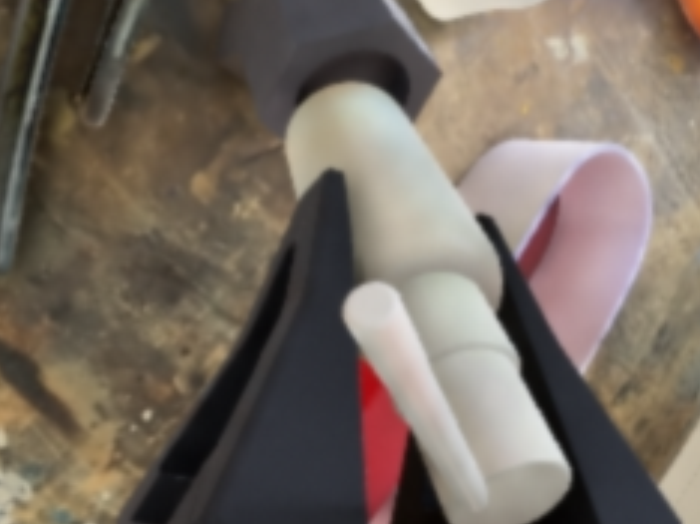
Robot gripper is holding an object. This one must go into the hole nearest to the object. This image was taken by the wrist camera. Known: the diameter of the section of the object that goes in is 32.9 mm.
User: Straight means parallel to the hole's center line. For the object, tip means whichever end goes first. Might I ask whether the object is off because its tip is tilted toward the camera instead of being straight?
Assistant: No
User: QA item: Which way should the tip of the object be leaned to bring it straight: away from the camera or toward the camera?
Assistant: The tip should be leaned 19° toward the camera.
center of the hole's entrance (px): (353,98)
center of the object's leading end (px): (346,137)
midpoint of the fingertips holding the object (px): (399,205)
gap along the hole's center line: 13.3 mm
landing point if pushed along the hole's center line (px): (332,105)
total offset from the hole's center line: 6.3 mm
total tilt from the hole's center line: 19°
